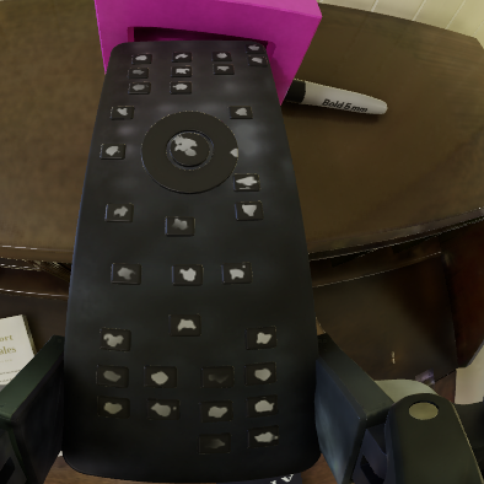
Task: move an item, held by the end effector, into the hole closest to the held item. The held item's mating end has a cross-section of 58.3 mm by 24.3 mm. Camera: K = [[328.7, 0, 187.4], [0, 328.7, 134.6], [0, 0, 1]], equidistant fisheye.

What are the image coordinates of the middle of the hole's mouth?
[199, 55]
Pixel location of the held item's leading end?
[188, 60]
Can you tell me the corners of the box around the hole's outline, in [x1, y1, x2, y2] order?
[126, 24, 277, 83]
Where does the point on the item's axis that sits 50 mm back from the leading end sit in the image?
[189, 171]
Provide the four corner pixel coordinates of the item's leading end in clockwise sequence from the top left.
[117, 41], [259, 39], [252, 80], [125, 81]
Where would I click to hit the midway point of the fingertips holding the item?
[190, 366]
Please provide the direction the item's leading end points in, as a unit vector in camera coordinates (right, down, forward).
[-0.01, -0.81, 0.58]
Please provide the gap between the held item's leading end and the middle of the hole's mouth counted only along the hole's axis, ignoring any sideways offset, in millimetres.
4.7 mm
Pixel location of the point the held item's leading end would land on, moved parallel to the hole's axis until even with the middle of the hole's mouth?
[189, 52]
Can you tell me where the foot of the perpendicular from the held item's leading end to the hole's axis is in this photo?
[198, 63]
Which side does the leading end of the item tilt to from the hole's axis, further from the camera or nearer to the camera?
Further
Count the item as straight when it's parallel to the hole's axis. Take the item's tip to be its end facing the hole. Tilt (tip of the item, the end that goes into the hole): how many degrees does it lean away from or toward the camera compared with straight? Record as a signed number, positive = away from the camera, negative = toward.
3°
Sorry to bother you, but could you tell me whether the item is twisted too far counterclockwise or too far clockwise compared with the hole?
Counterclockwise
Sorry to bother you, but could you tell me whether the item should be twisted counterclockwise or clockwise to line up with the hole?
Clockwise
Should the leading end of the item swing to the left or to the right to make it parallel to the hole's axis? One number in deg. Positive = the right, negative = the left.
5
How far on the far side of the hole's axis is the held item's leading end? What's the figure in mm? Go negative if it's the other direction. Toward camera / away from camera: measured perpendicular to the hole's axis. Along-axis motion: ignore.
-0.7
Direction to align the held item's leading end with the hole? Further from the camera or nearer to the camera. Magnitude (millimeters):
Further, 0.7 mm
